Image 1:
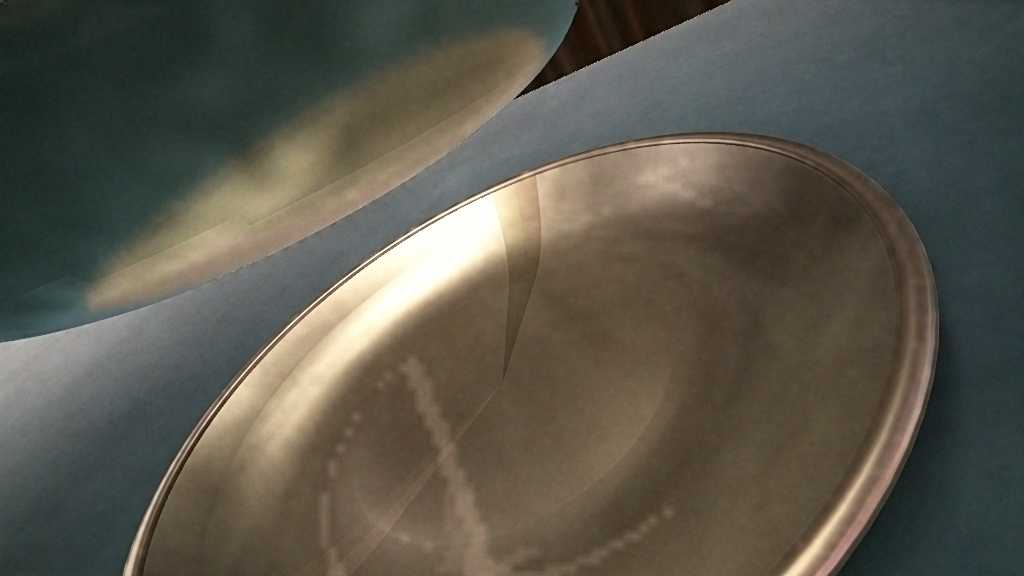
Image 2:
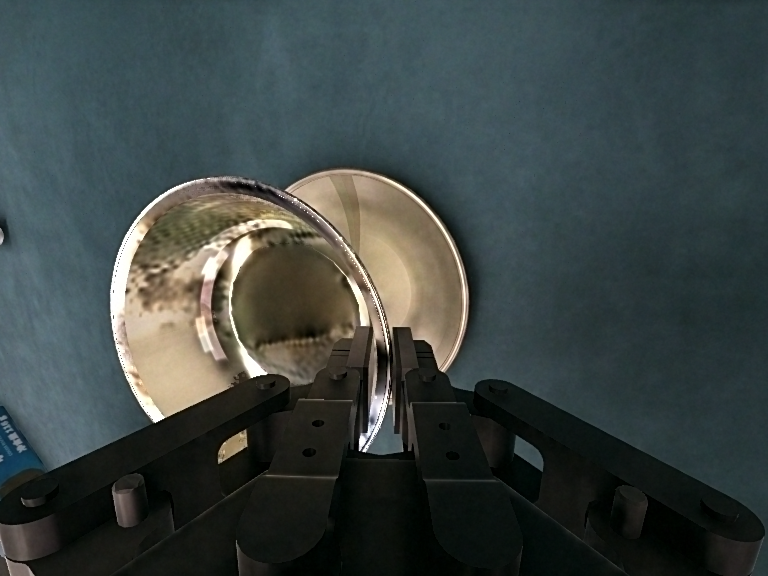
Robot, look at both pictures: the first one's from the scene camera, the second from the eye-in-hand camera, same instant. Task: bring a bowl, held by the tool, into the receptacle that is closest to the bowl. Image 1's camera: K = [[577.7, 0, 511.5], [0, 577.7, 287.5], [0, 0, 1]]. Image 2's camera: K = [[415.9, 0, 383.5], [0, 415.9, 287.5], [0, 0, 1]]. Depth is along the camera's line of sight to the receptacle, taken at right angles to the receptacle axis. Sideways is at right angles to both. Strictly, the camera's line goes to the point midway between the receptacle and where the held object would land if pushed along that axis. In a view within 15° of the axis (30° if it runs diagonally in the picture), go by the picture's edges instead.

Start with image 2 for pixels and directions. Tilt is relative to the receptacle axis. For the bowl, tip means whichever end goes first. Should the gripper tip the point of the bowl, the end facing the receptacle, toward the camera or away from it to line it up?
Toward the camera
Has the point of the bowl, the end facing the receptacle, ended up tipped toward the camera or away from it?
Away from it
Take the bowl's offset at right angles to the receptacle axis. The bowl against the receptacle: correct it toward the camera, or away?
toward the camera
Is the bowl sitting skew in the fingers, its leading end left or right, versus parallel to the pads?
Right
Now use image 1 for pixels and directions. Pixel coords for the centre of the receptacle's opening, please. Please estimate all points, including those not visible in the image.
(467, 328)
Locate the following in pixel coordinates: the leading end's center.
(296, 175)
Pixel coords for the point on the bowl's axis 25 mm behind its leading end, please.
(194, 6)
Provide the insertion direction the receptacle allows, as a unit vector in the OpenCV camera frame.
[0.44, 0.77, 0.46]
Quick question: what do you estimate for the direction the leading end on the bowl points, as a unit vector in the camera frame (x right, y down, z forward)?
[0.37, 0.81, 0.46]
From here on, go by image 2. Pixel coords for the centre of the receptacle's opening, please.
(346, 294)
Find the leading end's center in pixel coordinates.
(293, 315)
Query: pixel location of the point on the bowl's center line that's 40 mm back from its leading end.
(241, 343)
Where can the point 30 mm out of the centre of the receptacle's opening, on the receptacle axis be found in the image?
(317, 310)
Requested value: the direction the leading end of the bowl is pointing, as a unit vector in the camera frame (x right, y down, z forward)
[0.32, -0.21, 0.92]
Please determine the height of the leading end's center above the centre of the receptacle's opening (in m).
0.0369 m
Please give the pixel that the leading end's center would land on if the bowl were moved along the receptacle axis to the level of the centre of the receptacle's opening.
(331, 296)
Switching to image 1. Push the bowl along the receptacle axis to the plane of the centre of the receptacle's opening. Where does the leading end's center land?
(421, 349)
